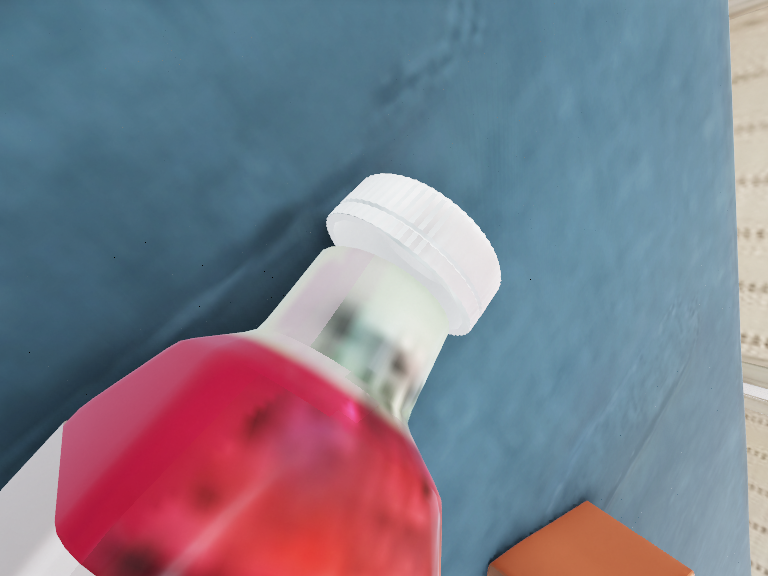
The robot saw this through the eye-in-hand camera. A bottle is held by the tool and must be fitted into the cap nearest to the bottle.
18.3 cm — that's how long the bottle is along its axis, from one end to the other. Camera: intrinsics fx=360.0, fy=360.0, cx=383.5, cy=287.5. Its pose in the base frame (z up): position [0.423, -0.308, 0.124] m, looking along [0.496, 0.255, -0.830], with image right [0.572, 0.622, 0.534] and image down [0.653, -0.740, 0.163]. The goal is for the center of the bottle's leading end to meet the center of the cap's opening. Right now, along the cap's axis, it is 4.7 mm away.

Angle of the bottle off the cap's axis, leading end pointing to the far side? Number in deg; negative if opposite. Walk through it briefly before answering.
If it were straight, the bottle would be seen about 77° from end-on
It's seen about 67° from end-on
Its back end leans 77 - 67 = 10° to the near side, so its leading end points to the far side
Answer: 10
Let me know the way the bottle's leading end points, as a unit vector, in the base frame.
[-0.02, 0.98, -0.20]
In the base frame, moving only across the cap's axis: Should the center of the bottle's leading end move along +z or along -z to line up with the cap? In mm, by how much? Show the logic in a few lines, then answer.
Move right ≈ -0.5 mm, along [0.85, 0.00, 0.52]
Move to the far side ≈ -2.1 mm, along [0.52, 0.00, -0.85]
z: -0.5 × 0.52 + -2.1 × -0.85 = 1.5 mm
Answer: 1.5 mm +z
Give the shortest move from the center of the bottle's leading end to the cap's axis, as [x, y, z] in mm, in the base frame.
[-1.5, 0.0, 1.6]
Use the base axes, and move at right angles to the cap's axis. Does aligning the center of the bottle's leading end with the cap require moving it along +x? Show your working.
Move right ≈ -0.5 mm, along [0.85, 0.00, 0.52]
Move to the far side ≈ -2.1 mm, along [0.52, 0.00, -0.85]
x: -0.5 × 0.85 + -2.1 × 0.52 = -1.5 mm
Answer: No
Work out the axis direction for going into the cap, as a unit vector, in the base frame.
[0.00, 1.00, 0.00]
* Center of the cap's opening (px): (394, 278)
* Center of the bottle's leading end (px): (381, 297)
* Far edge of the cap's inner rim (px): (382, 293)
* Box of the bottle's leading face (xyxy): [319, 245, 449, 340]
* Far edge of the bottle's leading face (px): (366, 316)
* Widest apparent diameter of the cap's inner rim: 162 px
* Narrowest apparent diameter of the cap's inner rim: 49 px
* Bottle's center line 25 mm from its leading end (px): (318, 397)
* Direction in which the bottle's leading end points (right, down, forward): [0.49, -0.77, 0.41]
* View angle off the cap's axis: 73 degrees
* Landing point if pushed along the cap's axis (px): (394, 281)
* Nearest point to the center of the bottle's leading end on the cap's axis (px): (381, 294)
